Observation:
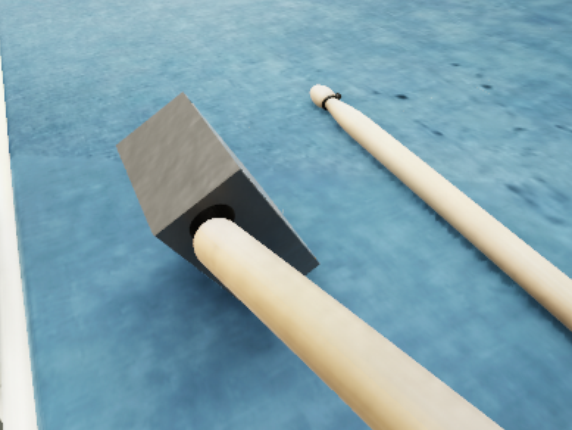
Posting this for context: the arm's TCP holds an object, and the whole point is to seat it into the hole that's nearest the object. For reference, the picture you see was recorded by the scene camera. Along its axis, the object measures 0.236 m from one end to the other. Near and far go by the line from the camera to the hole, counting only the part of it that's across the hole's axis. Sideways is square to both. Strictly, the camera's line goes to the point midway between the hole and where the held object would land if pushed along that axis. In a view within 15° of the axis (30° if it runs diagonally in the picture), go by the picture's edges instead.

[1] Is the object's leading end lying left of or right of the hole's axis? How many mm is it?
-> left, 2.8 mm

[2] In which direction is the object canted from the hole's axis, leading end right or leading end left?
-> left

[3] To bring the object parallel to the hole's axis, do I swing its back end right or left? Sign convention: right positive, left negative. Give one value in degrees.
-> -13.8

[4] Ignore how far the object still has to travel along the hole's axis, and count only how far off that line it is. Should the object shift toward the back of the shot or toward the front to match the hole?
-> Toward the back

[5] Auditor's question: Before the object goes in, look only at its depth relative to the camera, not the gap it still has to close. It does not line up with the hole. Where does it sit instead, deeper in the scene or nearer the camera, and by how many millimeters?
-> Nearer the camera, 3.9 mm

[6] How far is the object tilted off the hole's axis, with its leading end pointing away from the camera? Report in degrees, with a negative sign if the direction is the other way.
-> +8.3

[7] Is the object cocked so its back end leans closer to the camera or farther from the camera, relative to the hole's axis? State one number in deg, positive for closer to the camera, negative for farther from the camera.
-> +8.3

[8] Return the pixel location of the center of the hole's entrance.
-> (212, 223)

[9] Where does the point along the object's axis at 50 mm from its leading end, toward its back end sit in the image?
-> (337, 352)

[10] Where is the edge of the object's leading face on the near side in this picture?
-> (200, 221)

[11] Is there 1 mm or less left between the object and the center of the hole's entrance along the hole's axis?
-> no

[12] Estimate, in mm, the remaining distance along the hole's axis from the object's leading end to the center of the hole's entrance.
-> 5.9 mm

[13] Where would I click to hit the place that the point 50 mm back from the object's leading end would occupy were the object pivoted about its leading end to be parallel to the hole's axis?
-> (300, 402)

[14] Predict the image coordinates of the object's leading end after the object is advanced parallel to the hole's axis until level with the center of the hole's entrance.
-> (200, 220)
